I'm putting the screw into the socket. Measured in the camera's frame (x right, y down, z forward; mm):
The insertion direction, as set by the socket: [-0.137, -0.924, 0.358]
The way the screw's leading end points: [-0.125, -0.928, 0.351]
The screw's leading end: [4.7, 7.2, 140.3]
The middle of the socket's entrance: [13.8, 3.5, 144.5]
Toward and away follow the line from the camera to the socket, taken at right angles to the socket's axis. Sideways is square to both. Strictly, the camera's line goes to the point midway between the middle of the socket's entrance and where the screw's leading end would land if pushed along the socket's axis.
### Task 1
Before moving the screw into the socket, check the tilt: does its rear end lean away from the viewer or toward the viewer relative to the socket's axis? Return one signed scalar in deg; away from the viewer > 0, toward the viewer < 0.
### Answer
0.4

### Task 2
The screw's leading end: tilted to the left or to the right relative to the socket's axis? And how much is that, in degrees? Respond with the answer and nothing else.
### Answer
Right, 0.7°

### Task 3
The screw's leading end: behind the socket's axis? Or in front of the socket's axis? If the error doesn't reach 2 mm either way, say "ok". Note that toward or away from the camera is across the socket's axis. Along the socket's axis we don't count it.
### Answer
In front

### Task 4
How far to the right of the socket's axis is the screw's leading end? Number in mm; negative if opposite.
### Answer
-9
